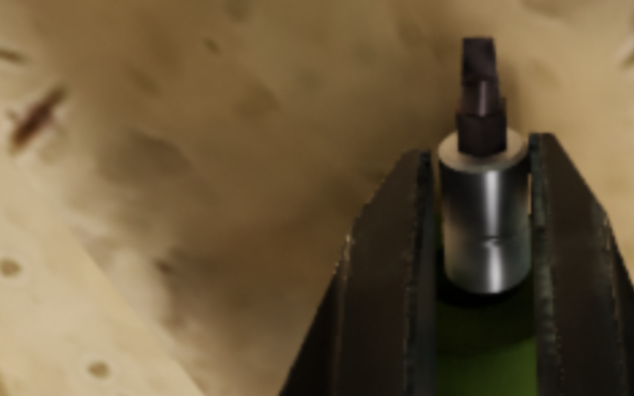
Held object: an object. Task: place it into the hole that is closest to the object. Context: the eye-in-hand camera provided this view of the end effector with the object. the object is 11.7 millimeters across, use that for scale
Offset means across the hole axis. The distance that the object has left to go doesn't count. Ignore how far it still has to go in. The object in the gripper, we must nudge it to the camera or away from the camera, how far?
Away from the camera, 3.1 mm.

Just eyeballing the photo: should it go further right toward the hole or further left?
It should go further left.

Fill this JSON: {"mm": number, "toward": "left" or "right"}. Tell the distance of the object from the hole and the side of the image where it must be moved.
{"mm": 1.7, "toward": "left"}
